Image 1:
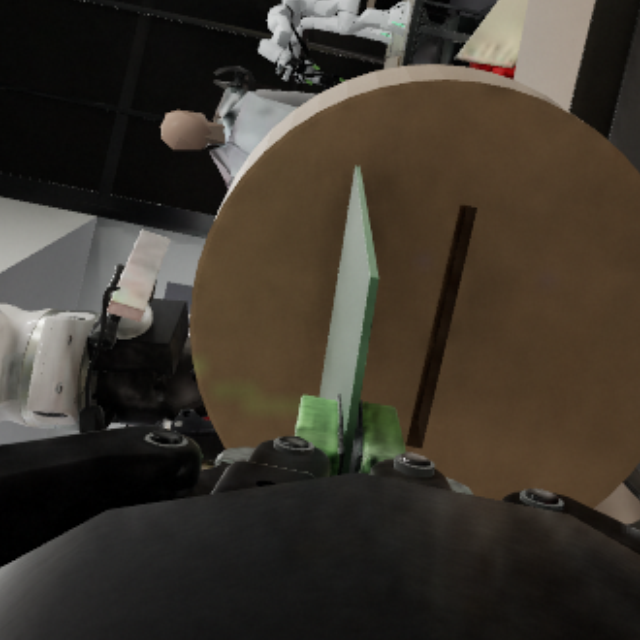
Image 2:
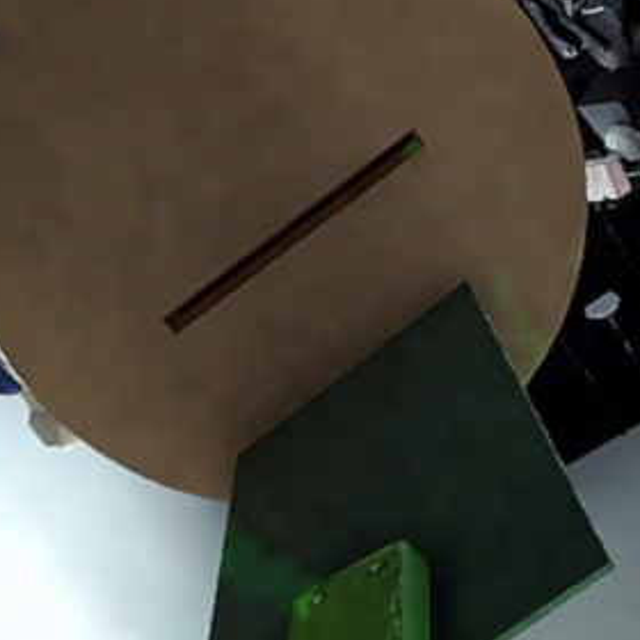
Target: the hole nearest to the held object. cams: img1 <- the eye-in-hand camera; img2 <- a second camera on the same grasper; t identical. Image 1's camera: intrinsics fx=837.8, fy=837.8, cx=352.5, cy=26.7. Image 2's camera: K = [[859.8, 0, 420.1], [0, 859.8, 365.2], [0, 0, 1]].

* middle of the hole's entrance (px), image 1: (441, 328)
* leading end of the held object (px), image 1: (337, 292)
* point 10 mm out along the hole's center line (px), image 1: (444, 342)
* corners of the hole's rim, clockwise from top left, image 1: (460, 204), (477, 207), (422, 448), (405, 445)
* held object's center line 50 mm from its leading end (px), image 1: (337, 353)
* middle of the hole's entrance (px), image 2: (292, 233)
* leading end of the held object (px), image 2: (350, 371)
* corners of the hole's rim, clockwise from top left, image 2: (161, 319), (413, 128), (425, 145), (175, 335)
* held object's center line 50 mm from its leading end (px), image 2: (359, 467)
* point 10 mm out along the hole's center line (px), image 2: (294, 241)
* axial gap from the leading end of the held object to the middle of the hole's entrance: 12.2 mm
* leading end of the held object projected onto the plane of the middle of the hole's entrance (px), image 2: (345, 356)
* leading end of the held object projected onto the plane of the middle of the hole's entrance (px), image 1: (338, 277)
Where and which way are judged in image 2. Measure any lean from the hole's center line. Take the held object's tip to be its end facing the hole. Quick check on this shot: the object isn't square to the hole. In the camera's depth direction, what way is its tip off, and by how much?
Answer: Toward the camera, 3°
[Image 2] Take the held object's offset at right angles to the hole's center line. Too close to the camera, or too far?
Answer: Too far.
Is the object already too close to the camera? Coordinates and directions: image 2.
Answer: No
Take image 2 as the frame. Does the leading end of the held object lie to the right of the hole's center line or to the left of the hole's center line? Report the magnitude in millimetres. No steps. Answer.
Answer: right, 4.7 mm
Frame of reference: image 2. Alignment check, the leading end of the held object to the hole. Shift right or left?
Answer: left
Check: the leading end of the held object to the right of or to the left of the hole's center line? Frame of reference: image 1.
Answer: left
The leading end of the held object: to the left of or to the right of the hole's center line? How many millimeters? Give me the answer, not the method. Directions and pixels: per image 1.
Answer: left, 31.2 mm
